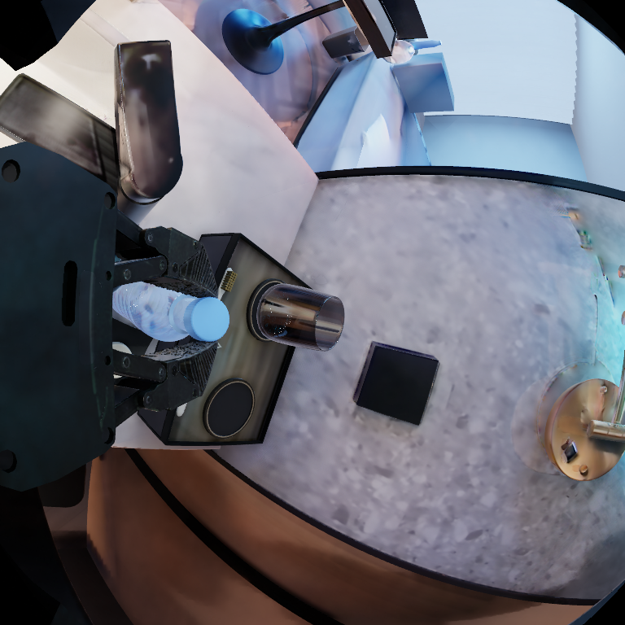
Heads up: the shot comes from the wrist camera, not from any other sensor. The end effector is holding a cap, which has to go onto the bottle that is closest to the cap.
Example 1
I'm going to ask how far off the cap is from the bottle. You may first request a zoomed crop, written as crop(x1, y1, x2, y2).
crop(150, 260, 250, 360)
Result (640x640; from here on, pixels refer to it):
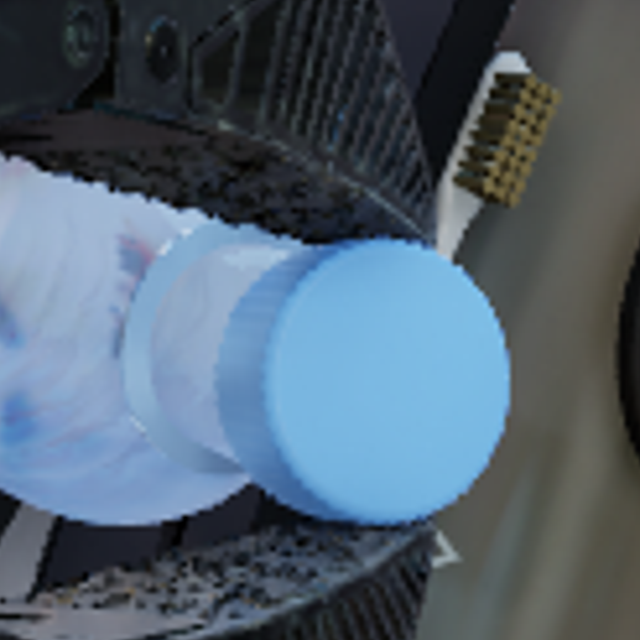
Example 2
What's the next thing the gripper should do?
Swing the cap's rear end 8 degrees down in the image and 11 degrees away from the camera, pivoting on its leading end. Then push it straight on.
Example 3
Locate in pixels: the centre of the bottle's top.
(281, 362)
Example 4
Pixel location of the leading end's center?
(337, 381)
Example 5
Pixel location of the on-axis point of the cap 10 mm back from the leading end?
(377, 381)
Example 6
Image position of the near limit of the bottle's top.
(194, 330)
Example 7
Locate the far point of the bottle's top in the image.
(362, 392)
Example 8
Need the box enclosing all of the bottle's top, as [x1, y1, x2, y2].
[188, 254, 368, 468]
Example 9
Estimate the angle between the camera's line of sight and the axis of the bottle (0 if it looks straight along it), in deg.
33 degrees
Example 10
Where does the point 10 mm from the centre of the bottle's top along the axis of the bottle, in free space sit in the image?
(326, 379)
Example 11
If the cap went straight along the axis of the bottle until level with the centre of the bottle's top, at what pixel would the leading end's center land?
(278, 360)
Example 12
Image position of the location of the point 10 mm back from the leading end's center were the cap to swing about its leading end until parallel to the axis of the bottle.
(387, 399)
